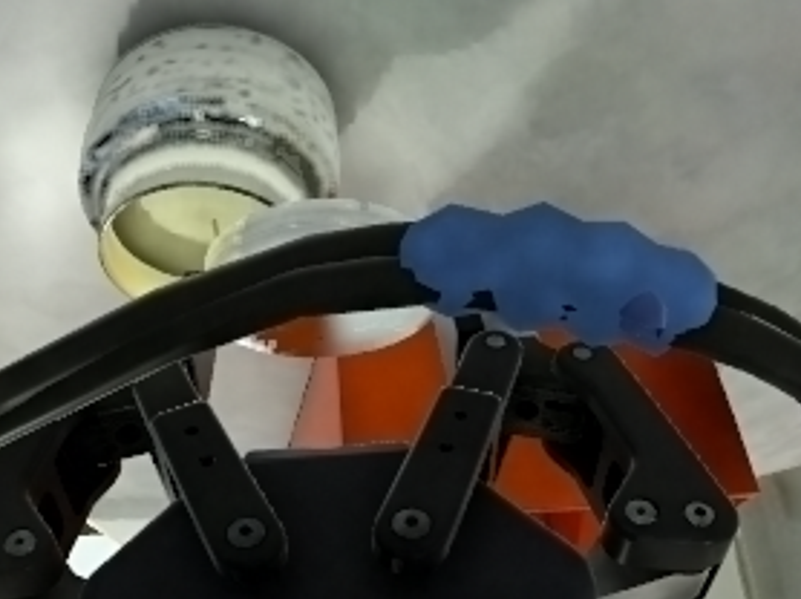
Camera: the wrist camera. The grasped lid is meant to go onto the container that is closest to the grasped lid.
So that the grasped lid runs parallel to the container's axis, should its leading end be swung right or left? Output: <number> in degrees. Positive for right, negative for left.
0.7
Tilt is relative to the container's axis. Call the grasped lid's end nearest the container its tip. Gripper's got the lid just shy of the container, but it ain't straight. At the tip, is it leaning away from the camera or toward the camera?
Toward
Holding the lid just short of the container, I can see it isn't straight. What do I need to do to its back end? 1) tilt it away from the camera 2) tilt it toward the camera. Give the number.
2
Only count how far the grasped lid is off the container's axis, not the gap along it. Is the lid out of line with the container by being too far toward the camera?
Yes
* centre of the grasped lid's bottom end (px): (321, 267)
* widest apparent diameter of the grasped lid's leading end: 233 px
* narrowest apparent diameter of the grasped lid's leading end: 124 px
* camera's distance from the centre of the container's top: 20.2 cm
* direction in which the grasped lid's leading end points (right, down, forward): [-0.04, -0.87, 0.49]
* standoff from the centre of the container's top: 4.8 mm
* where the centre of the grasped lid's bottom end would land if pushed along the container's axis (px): (320, 254)
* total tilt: 7.7°
